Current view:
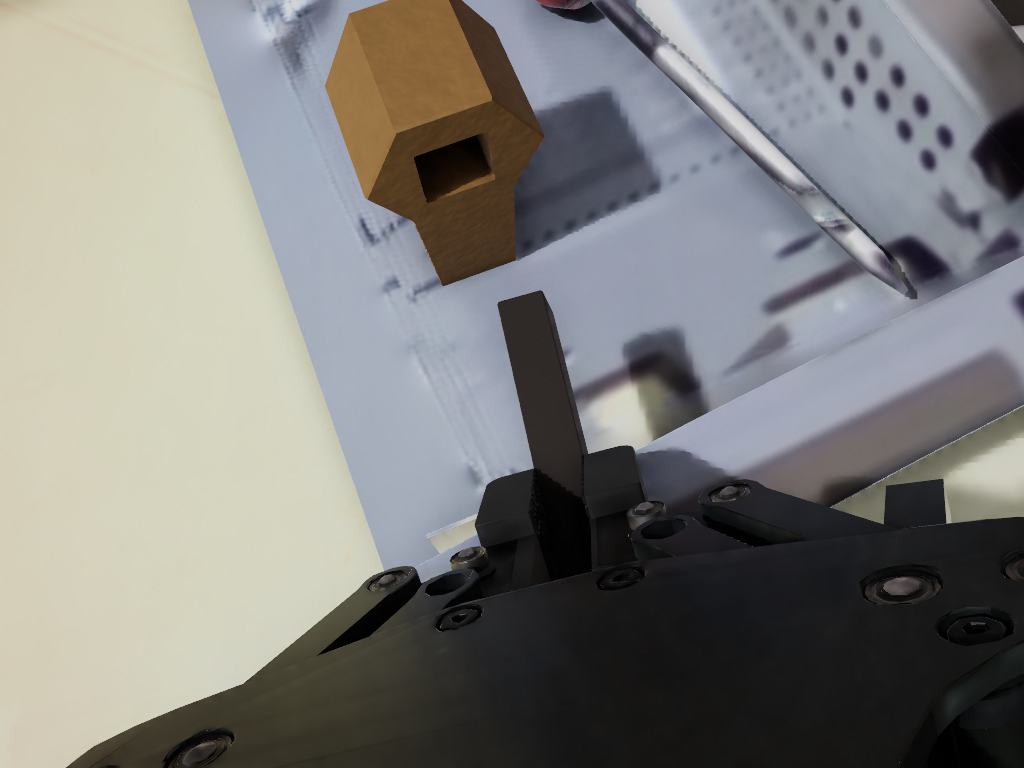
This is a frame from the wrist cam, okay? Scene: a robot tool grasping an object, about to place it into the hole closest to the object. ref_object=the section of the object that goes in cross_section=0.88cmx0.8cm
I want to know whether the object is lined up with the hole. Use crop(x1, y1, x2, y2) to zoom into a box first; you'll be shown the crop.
crop(280, 30, 800, 550)
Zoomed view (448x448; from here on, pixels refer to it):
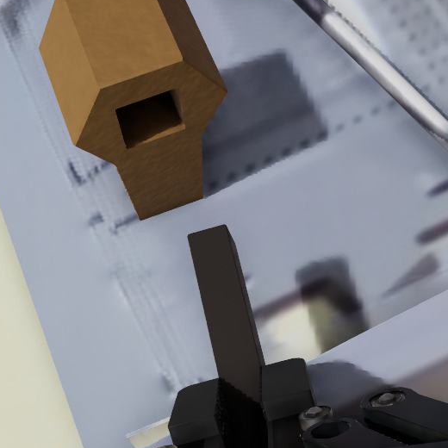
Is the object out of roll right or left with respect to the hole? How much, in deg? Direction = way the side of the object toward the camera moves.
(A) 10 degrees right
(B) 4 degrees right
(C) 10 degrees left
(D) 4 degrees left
C
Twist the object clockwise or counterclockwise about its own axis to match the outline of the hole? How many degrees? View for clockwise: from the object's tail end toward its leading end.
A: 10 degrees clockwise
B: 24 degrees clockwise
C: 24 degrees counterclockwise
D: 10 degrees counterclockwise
A
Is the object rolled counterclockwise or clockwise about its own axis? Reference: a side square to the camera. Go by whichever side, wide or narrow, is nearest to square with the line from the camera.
counterclockwise
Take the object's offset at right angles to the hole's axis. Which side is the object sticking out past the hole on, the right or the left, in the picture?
right
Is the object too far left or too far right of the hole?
right
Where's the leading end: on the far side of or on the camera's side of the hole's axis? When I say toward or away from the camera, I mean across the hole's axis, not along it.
far side
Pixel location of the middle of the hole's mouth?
(151, 119)
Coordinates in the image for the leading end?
(211, 238)
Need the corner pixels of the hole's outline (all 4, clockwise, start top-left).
(114, 109), (178, 87), (185, 128), (126, 149)
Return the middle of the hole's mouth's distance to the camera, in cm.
16.9 cm
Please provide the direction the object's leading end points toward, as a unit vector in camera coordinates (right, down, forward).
[-0.19, -0.90, 0.39]
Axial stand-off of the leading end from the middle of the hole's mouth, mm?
28.7 mm
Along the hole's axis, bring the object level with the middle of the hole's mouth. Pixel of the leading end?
(163, 122)
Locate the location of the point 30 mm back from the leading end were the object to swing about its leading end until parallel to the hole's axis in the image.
(269, 377)
